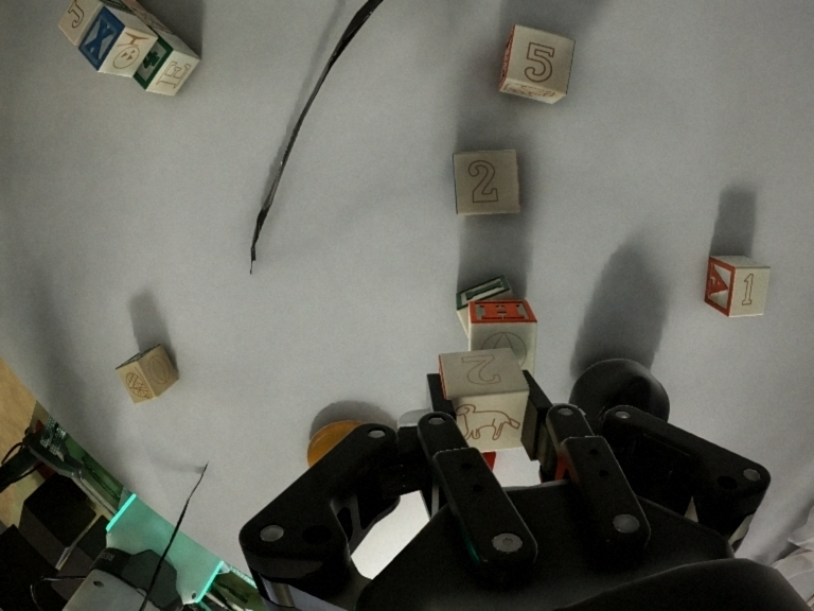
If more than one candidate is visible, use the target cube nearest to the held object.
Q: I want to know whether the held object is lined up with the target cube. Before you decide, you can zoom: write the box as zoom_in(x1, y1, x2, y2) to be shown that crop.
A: zoom_in(370, 250, 570, 450)
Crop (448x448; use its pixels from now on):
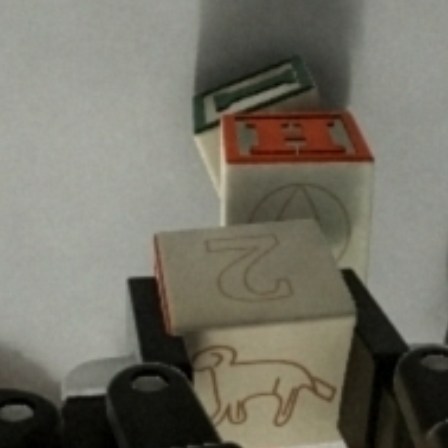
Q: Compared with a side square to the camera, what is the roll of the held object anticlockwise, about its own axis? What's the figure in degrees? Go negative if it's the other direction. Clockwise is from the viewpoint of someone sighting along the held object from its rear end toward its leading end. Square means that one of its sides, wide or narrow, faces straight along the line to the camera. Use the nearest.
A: -14
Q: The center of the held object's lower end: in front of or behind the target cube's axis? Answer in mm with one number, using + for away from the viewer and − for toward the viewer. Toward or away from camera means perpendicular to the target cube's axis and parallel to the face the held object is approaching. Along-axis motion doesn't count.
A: 5.1
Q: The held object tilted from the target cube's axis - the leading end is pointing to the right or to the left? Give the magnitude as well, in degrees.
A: left, 6°
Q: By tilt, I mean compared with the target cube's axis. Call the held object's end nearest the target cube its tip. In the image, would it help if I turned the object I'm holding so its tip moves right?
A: Yes
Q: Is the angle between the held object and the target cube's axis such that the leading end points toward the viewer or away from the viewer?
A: toward
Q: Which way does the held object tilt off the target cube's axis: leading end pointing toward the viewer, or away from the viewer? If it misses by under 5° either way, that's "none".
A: toward
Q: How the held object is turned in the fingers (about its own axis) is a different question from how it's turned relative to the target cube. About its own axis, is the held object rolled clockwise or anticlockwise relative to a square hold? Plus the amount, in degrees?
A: anticlockwise, 3°
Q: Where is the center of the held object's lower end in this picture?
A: x=234, y=289
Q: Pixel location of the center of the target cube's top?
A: x=298, y=233
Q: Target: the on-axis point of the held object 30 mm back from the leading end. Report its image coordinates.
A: x=263, y=389
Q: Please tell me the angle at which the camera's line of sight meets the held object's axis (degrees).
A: 35°
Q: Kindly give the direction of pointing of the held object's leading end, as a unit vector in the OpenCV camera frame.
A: [-0.02, -0.40, 0.91]
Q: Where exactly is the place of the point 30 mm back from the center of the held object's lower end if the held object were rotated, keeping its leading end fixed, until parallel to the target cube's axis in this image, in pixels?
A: x=241, y=376
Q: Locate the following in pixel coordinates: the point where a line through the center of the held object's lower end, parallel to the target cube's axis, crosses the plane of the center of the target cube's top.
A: x=233, y=268
